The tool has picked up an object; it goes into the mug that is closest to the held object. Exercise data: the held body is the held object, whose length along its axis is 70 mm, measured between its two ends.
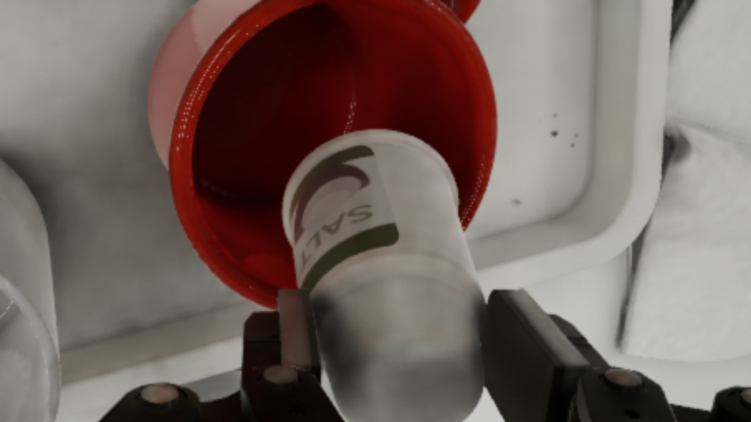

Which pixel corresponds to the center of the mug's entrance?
(343, 161)
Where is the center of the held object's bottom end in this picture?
(368, 207)
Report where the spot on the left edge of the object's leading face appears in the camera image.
(281, 202)
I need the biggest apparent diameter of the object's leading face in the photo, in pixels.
175 px
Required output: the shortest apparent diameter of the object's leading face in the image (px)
147 px
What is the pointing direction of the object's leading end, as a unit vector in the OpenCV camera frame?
[0.00, -0.62, 0.78]
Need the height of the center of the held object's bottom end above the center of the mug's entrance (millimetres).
7.7 mm
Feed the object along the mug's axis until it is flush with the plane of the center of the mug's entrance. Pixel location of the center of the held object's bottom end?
(357, 198)
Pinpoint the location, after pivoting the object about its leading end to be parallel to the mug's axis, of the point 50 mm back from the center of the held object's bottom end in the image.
(465, 281)
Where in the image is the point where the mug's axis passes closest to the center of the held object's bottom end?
(354, 169)
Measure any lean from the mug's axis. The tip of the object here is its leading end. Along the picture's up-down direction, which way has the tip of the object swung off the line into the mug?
Upward
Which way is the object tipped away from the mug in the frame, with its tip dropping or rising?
rising
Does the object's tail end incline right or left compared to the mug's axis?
Left
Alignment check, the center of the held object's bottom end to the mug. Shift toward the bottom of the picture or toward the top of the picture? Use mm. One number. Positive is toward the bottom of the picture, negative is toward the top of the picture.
-10.5
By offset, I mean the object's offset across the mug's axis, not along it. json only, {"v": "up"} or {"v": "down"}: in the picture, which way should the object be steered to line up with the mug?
{"v": "up"}
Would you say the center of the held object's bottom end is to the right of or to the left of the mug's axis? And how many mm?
Right, 4.5 mm
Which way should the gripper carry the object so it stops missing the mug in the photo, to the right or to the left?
It should carry it to the left.
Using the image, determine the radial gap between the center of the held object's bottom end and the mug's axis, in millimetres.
11.4 mm
